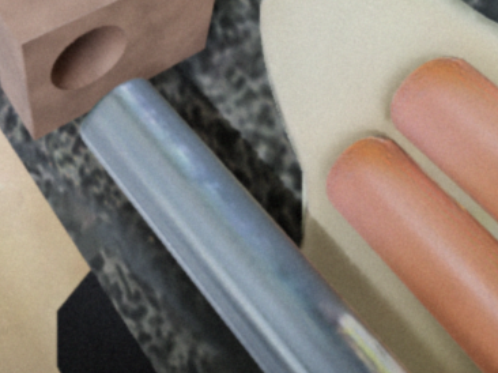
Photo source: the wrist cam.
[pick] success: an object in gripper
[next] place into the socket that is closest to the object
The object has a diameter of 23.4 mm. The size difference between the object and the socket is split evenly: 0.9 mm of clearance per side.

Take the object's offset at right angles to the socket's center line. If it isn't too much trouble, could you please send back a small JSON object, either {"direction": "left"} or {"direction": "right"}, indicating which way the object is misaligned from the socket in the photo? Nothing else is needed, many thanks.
{"direction": "left"}
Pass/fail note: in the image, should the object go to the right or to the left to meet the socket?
To the right
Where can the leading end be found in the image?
(114, 108)
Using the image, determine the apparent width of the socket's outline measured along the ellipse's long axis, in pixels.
89 px
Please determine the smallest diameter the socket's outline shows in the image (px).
45 px
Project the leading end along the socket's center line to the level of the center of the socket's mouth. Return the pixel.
(82, 64)
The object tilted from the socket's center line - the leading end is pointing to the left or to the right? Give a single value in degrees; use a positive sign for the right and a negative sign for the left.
-3
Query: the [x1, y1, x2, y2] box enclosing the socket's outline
[50, 25, 126, 89]
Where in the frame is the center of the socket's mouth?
(90, 58)
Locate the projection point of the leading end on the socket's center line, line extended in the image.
(122, 102)
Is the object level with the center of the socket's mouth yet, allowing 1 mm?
no
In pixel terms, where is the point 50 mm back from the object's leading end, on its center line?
(242, 260)
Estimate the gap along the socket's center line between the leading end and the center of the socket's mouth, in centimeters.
1.73 cm
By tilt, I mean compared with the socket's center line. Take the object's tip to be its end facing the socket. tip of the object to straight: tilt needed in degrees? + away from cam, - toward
+4°
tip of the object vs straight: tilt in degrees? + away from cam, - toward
-4°
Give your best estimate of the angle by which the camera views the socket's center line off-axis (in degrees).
59°
